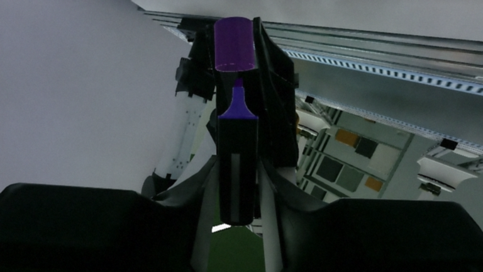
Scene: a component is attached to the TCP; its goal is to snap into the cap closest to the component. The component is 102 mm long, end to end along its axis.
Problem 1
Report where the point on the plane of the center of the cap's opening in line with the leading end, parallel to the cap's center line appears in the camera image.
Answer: (238, 67)
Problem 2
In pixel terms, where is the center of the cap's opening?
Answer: (235, 67)
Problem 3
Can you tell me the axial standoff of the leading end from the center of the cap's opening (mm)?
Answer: 7.1 mm
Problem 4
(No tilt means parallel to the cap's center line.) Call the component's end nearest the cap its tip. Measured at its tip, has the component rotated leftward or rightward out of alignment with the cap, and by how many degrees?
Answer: Rightward, 3°
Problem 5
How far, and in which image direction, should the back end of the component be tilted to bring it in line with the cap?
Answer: 3° to the right
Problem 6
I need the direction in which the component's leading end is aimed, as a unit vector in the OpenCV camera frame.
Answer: [0.02, -1.00, -0.07]
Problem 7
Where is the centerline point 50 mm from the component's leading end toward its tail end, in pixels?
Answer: (237, 150)
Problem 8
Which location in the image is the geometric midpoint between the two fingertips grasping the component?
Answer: (237, 152)
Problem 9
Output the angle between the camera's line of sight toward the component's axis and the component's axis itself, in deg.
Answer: 79 degrees
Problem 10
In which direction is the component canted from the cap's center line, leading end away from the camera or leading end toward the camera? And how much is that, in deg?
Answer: Toward, 5 degrees
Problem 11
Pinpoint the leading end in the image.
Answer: (238, 77)
